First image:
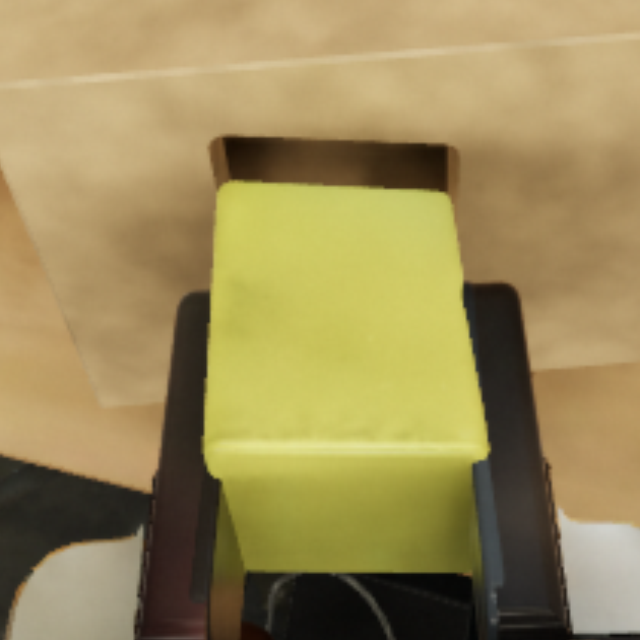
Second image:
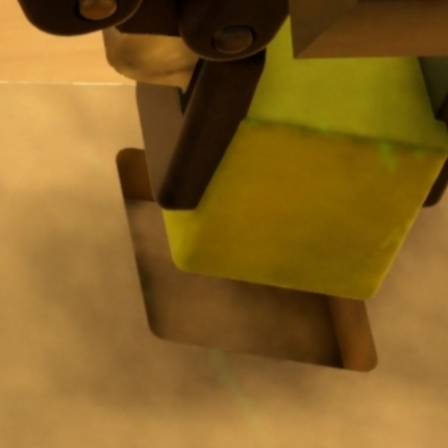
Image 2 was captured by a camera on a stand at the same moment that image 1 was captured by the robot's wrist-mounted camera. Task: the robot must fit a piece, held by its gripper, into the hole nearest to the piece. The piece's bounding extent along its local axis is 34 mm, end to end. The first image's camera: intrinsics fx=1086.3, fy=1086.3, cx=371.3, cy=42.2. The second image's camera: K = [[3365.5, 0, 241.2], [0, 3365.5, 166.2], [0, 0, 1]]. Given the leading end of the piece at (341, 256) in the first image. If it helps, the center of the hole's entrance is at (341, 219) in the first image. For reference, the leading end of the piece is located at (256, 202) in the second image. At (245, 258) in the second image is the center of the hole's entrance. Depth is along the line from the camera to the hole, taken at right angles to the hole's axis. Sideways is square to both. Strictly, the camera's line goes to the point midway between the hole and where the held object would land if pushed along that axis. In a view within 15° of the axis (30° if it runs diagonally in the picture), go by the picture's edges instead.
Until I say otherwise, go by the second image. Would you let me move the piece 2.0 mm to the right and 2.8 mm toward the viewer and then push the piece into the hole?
Yes. It's already straight, so go ahead.
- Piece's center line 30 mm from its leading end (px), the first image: (351, 481)
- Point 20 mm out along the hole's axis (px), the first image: (350, 348)
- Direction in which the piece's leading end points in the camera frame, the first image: [-0.06, -0.67, 0.74]
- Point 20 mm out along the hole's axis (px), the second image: (286, 174)
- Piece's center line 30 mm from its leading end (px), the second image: (316, 67)
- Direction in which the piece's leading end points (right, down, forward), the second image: [-0.26, 0.59, 0.77]
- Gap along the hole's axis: 8.6 mm
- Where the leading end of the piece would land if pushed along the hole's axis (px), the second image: (239, 238)
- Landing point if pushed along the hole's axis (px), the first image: (338, 203)
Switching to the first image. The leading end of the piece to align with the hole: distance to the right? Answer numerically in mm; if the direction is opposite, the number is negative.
0.3
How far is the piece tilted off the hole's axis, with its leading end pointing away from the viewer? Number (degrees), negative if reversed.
1
